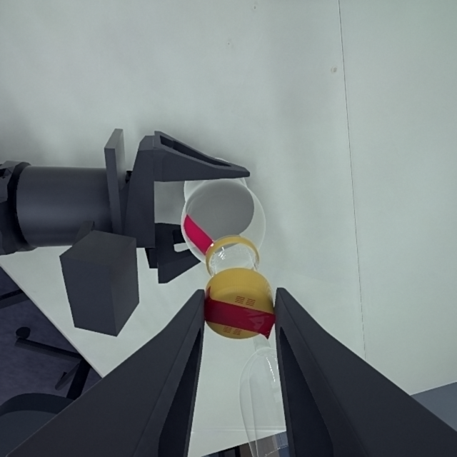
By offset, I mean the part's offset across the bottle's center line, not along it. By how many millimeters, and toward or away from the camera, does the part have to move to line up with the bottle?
9.0 mm away from the camera.
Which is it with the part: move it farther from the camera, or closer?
Move it farther from the camera, 9.0 mm.
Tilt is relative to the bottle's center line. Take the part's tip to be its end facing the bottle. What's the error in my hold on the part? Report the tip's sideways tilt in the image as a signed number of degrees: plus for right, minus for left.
8.0°
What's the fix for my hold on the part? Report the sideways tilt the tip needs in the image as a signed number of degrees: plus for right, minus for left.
-8.0°
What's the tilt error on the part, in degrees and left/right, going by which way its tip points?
8.0° right
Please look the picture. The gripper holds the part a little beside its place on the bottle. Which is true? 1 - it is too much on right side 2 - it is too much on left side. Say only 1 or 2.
2
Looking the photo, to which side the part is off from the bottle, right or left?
Left
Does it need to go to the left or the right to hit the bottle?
right
